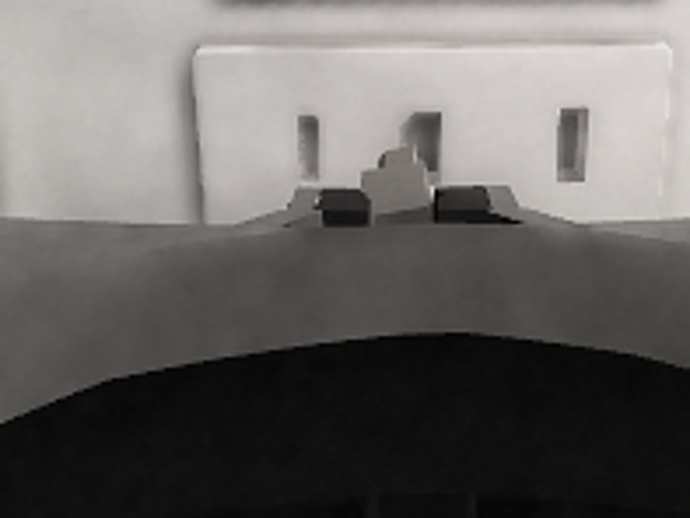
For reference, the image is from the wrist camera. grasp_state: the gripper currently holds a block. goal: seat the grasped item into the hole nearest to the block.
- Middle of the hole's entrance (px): [420, 150]
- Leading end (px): [402, 182]
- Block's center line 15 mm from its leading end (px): [403, 223]
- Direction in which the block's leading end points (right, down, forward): [0.02, -0.44, 0.90]

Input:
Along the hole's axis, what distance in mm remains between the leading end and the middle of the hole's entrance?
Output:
Can't tell exactly from this far: about 14 to 34 mm. A closer look would help.
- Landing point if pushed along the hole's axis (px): [399, 145]

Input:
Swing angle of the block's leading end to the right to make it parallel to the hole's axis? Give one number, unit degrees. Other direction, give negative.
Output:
-2

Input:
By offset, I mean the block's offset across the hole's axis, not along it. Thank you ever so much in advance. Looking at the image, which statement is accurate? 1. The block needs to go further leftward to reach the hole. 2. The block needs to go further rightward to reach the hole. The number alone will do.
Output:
2

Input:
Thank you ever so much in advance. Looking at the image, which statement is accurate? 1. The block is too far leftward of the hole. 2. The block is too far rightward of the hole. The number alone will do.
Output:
1

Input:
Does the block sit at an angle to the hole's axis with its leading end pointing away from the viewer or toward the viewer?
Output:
Toward
